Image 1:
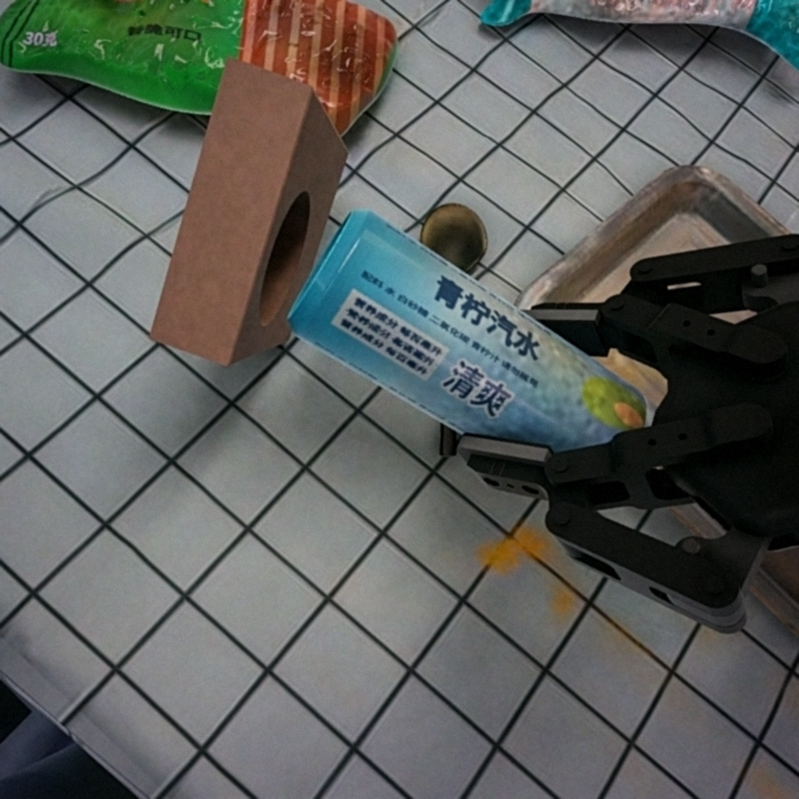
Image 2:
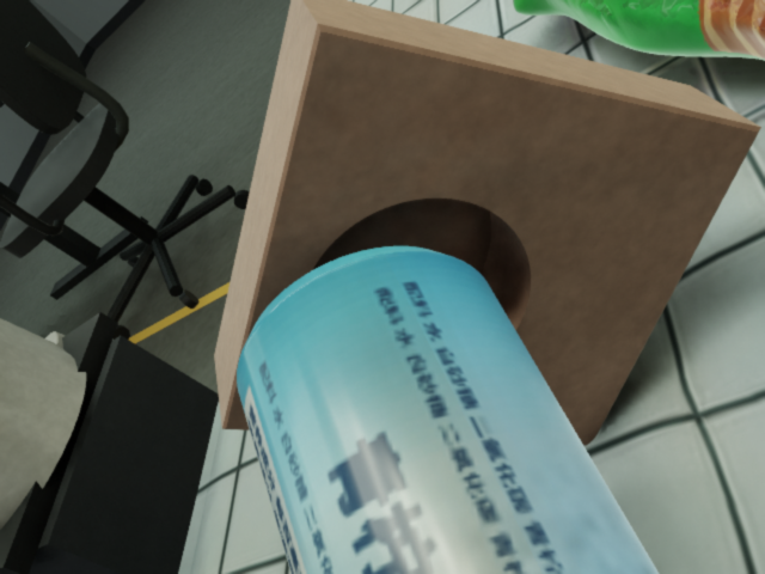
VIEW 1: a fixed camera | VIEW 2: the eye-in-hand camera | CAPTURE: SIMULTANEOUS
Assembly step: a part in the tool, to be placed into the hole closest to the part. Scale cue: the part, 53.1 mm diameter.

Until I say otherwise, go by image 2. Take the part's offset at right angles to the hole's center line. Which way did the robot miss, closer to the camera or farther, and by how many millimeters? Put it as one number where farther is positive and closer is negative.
-13 mm
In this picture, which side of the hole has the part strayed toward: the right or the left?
It has strayed toward the left.
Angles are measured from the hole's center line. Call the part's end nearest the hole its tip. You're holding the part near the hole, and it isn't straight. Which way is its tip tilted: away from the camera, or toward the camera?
toward
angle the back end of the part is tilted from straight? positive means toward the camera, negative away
-17°
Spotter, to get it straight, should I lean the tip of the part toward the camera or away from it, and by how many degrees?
Away from the camera, 17°
